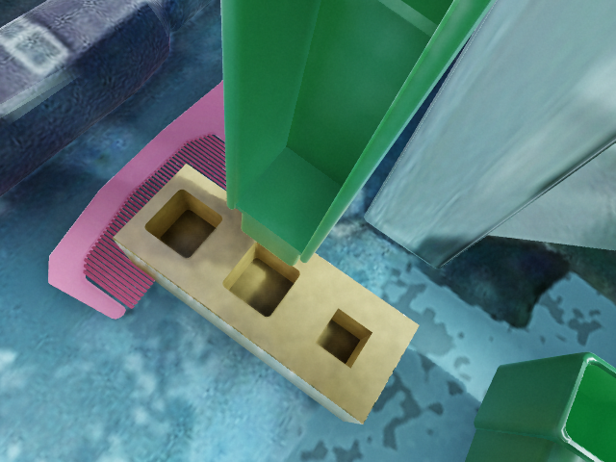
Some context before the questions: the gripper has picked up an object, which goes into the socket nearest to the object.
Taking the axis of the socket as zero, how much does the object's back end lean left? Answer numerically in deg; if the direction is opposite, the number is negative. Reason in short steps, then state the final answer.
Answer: Lower end at [284, 225]
50 mm back along its center line: [323, 116]
If it were straight, that would be at [308, 95]
The difference has a component of 17.7 px right
At about 6.69 px/mm, that's 17.7 / 6.69 = 2.6 mm
Its back end leans asin(2.6 / 50) = 3° that way, so its lower end points left
Answer: -3
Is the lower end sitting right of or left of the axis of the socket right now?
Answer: Right
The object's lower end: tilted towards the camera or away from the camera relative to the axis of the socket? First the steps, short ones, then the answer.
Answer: Lower end at [284, 225]
50 mm back along its center line: [323, 116]
If it were straight, that would be at [308, 95]
The difference has a component of 18.0 px towards the camera
At about 5.4 px/mm, that's 18.0 / 5.4 = 3.3 mm
Its back end leans asin(3.3 / 50) = 4° that way, so its lower end points away from the camera
Answer: Away
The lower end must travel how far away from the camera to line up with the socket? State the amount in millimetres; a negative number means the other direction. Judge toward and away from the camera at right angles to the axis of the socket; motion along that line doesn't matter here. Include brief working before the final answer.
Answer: Lower end at [284, 225], socket at [262, 278]
Gap along the axis ≈ 23.1 mm
Pushed straight in, it lands at [279, 254]
Its miss has a component of 26.3 px away from the camera
Scale that way ≈ 3.15 px/mm
Offset = 26.3 / 3.15 = 8.3 mm
Answer: -8.3
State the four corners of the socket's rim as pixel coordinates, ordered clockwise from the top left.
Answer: [256, 240], [302, 272], [268, 319], [220, 284]
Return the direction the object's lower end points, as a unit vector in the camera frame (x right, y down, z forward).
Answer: [-0.17, 0.31, 0.94]
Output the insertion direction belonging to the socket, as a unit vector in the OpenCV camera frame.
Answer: [-0.12, 0.38, 0.92]
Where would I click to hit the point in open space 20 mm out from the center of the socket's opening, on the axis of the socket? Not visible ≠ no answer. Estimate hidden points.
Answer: [263, 257]
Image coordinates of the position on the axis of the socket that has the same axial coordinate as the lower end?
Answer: [264, 253]
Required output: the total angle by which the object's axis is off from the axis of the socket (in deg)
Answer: 5°
